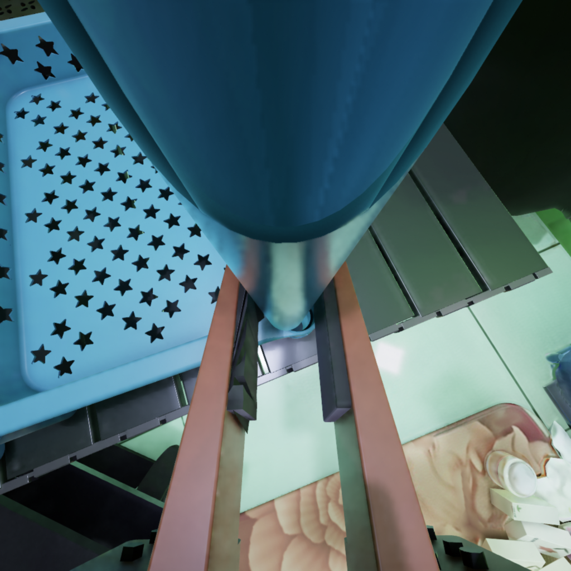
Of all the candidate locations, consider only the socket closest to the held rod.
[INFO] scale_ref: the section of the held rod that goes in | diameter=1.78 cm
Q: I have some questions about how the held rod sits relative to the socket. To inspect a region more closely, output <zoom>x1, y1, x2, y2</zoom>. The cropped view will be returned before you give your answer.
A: <zoom>220, 230, 350, 360</zoom>
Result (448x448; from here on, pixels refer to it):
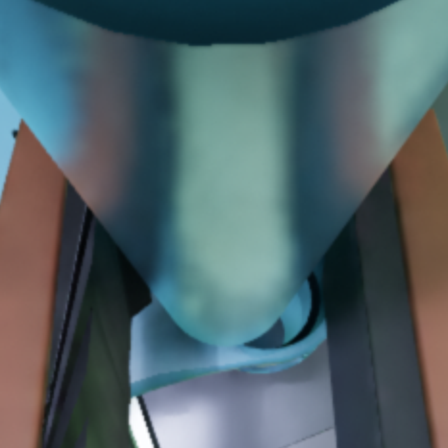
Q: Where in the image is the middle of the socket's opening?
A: (266, 279)
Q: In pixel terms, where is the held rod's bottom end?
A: (225, 282)
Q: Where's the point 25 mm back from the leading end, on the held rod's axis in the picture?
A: (224, 249)
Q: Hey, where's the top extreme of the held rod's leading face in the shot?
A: (225, 221)
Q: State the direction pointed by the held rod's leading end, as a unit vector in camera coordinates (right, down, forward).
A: [0.00, 0.25, 0.97]
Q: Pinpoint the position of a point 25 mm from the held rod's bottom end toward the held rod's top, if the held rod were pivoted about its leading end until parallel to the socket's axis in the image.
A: (226, 245)
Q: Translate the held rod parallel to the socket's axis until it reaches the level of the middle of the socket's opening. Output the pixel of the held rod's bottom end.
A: (225, 285)
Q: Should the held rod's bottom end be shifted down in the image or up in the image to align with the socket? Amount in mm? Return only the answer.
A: 1 mm up
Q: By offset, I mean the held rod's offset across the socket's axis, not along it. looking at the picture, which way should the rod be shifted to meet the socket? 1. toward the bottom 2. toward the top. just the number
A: 2
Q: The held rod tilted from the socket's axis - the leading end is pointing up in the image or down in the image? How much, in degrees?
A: 1° up
